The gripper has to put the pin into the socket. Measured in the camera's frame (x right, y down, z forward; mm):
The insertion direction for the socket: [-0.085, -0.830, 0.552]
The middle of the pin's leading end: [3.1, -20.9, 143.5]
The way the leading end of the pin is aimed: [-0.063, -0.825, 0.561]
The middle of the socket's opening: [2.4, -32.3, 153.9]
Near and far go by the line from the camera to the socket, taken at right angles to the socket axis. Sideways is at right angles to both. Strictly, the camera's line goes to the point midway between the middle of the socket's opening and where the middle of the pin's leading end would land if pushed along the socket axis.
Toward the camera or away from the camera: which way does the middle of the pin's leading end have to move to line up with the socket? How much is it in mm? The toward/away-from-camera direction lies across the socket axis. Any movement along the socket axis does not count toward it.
away, 2.5 mm

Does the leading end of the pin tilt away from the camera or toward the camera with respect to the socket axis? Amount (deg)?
away, 1°

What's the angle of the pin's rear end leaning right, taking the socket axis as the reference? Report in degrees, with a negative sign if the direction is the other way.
-1
